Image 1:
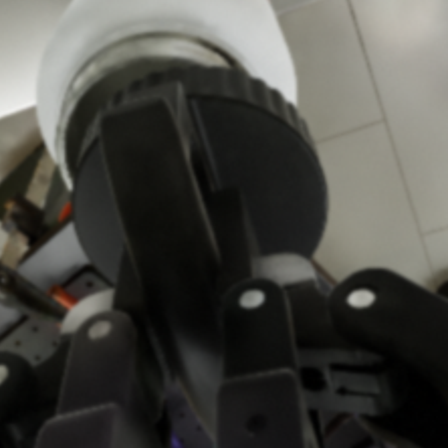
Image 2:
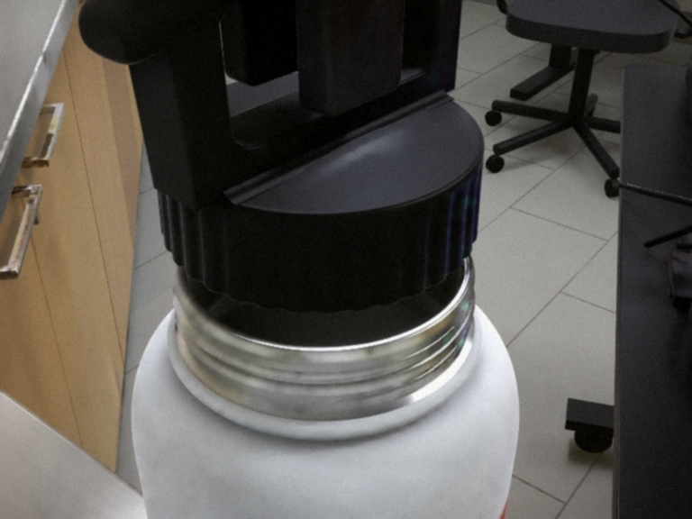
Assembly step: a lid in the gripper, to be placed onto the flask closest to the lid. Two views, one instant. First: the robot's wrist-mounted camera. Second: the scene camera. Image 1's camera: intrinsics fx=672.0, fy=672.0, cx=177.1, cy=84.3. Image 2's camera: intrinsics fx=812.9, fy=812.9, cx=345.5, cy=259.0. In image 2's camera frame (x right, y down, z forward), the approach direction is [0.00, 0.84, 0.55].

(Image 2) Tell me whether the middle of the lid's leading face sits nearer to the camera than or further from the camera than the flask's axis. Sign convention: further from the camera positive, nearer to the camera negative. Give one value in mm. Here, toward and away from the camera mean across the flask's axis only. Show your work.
Image 2: leading end at [320, 221], flask at [324, 258]
Image 1: leading end at [198, 172], flask at [161, 153]
Let g be the gap along the axis, d the offset away from image 2's camera, and s the offset to the right in image 2
s ≈ -0.8 mm
In image 2 it looks 8.2 mm out along the axis: 0.84 g + 0.55 d = 8.2
In image 1 it looks 11.3 mm across the axis (right is positive): 0.92 d - 0.4 s = 11.3
Solving: g = 1.9 mm, d = 11.9 mm
=> 11.9

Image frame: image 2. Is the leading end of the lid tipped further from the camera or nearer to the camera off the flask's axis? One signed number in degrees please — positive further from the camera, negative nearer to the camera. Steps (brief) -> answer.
If it were straight, the lid would be seen about 59° from end-on
It's seen about 58° from end-on
Its tail end leans 59 - 58 = 1° nearer to the camera, so its leading end points further from the camera
=> 1

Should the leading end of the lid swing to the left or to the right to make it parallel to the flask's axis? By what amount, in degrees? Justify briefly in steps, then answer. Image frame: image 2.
Leading end at [320, 221]
20 mm back along its center line: [320, 139]
If it were straight, that would be at [318, 138]
The difference has a component of 1.3 px to the right
At about 4.82 px/mm, that's 1.3 / 4.82 = 0.3 mm
Its tail end leans asin(0.3 / 20) = 1° that way, so its leading end points to the left
=> right, 1°

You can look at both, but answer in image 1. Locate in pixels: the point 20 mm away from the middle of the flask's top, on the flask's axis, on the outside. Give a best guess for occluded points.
[158, 189]

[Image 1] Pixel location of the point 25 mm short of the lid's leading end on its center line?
[196, 220]

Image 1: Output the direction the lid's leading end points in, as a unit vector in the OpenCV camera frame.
[0.05, -0.38, 0.92]

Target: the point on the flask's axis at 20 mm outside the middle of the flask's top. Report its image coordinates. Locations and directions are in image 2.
[323, 173]

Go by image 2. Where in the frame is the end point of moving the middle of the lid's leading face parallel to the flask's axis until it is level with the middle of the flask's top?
[320, 228]

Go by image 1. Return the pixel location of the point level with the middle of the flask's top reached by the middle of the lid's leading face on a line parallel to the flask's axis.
[198, 168]

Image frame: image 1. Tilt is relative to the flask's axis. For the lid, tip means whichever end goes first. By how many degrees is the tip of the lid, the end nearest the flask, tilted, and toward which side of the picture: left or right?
2° to the right

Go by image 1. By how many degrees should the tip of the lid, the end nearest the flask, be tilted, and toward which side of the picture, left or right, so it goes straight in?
2° to the left
